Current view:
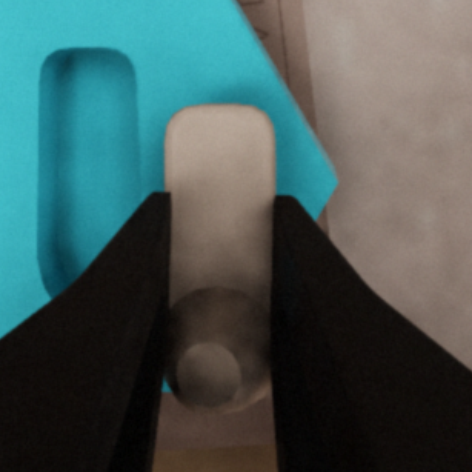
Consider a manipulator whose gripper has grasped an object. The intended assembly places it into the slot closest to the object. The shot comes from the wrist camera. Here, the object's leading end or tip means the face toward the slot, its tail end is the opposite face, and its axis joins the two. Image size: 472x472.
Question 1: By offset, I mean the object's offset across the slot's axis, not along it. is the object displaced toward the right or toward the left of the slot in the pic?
toward the right

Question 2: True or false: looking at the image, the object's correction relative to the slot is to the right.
False

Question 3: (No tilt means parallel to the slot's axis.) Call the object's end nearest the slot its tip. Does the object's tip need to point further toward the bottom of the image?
No

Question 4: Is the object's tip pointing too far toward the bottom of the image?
Yes

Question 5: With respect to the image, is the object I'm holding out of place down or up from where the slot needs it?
down

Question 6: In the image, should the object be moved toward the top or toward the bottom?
Top

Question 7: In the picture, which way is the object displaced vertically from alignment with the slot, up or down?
Down
